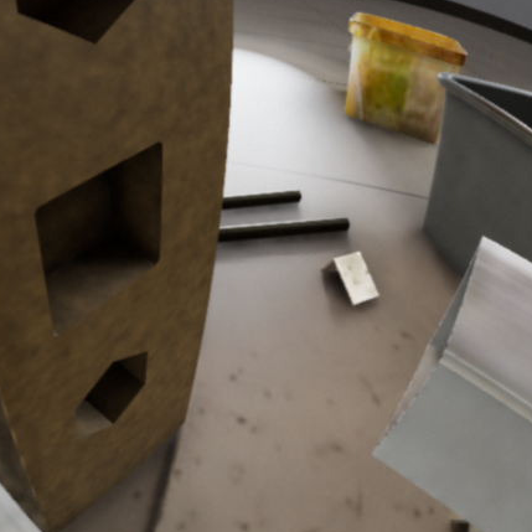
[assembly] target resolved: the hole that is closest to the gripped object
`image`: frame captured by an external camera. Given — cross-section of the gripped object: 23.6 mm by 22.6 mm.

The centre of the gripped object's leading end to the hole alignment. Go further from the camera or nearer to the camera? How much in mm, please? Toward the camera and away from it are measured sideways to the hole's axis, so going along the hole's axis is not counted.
0 mm
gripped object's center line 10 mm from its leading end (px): (492, 385)
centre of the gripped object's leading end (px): (434, 348)
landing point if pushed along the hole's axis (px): (136, 188)
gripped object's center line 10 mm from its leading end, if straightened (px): (492, 385)
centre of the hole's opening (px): (109, 240)
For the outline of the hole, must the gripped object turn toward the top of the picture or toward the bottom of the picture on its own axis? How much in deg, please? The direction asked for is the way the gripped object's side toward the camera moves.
4.7° up
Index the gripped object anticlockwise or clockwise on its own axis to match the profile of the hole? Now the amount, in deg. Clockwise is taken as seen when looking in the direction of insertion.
4.7° clockwise
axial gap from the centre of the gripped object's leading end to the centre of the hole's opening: 54 mm
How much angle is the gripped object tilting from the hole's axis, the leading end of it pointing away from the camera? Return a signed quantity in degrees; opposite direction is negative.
1.4
